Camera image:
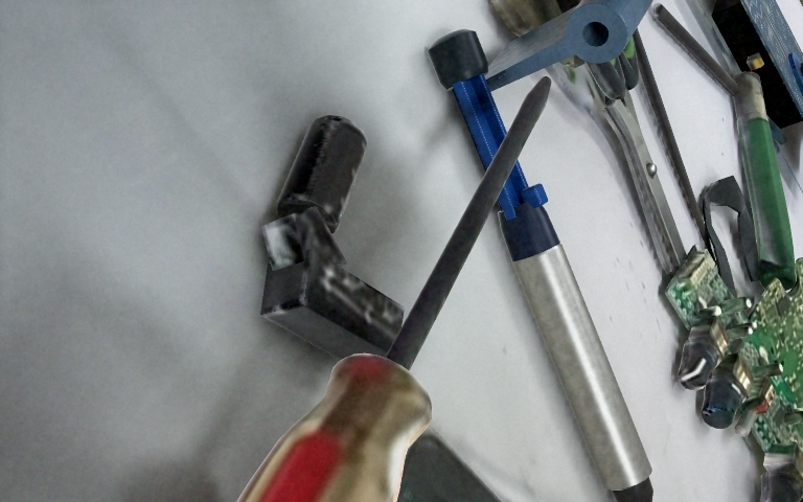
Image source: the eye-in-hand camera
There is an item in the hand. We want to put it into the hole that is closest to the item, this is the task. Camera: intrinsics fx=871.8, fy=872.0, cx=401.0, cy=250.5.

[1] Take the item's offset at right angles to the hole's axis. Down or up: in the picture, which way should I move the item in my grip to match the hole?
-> up

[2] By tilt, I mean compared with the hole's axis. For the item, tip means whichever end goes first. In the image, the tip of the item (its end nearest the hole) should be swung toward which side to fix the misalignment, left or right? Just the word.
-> right

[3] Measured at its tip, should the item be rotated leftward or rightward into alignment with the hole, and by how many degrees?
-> Rightward, 2°

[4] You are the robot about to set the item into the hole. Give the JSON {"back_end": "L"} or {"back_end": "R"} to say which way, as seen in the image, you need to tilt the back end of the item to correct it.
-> {"back_end": "L"}

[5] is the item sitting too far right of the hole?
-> no

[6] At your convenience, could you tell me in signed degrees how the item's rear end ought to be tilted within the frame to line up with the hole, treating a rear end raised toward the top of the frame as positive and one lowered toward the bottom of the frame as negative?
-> +4°
